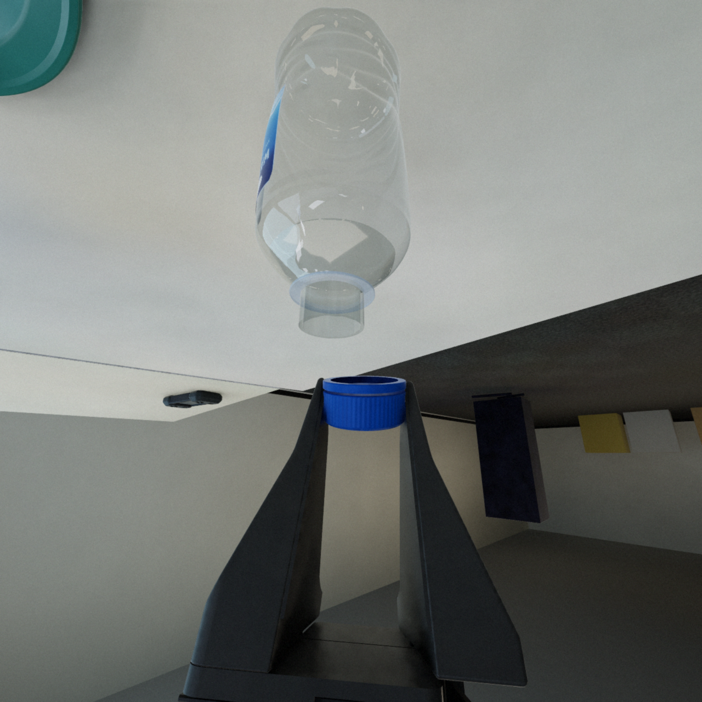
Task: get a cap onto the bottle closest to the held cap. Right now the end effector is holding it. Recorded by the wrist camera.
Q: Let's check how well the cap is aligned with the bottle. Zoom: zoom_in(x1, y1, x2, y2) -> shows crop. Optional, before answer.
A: zoom_in(250, 270, 470, 490)
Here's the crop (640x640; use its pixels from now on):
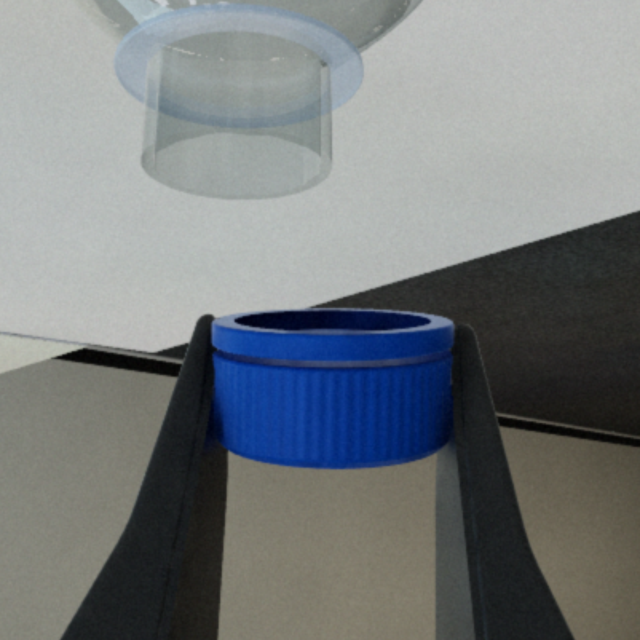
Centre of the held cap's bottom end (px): (332,319)
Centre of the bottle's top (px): (236,166)
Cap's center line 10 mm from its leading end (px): (332,399)
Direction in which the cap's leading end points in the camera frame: [0.00, -1.00, -0.02]
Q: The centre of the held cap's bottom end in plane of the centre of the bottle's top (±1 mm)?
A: No
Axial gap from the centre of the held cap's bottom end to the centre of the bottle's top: 18 mm
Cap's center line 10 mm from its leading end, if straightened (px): (332,399)
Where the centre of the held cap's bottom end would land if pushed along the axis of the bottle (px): (331,186)
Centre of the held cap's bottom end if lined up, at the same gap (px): (233,306)
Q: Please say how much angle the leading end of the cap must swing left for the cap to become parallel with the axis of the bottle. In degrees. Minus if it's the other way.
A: -0.7
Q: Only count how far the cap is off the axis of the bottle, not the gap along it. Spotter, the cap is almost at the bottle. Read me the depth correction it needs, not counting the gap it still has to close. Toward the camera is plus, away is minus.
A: +6 mm
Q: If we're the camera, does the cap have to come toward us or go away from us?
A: toward us
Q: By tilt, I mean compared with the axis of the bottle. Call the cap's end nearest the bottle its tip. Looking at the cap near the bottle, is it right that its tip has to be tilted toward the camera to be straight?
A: No
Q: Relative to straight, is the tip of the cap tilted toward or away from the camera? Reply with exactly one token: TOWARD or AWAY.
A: TOWARD
